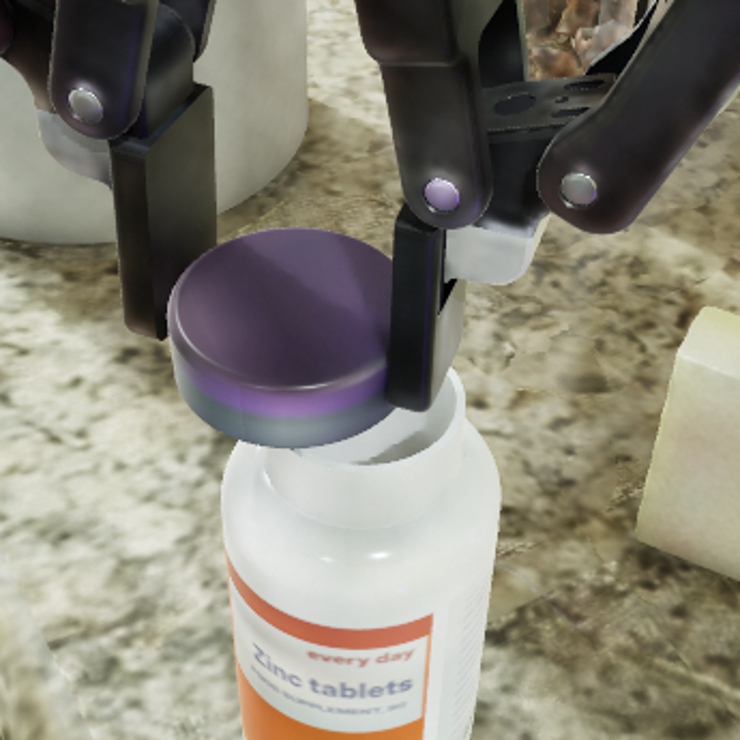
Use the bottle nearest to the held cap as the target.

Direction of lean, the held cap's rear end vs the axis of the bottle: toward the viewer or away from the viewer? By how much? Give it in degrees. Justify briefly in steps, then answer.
If it were straight, the held cap would be seen about 48° from end-on
It's seen about 45° from end-on
Its rear end leans 48 - 45 = 3° toward the viewer, so its bottom points away from the viewer
So: 3° toward
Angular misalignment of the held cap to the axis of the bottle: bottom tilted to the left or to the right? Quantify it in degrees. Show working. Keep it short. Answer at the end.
Bottom at (297, 361)
10 mm back along its center line: (294, 317)
If it were straight, that would be at (296, 316)
The difference has a component of 1.2 px to the left
At about 6.31 px/mm, that's 1.2 / 6.31 = 0.2 mm
Its rear end leans asin(0.2 / 10) = 1° that way, so its bottom points to the right
So: 1° right
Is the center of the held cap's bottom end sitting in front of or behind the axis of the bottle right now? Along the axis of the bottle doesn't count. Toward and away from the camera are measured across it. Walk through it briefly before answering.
Bottom at (297, 361), bottle at (365, 398)
Gap along the axis ≈ 4.7 mm
Pushed straight on, it lands at (298, 382)
Its miss has a component of 16.3 px away from the viewer
Scale that way ≈ 4.09 px/mm
Offset = 16.3 / 4.09 = 4.0 mm
So: Behind
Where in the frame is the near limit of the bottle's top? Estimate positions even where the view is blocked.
(367, 473)
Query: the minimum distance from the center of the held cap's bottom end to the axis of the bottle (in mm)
11.8
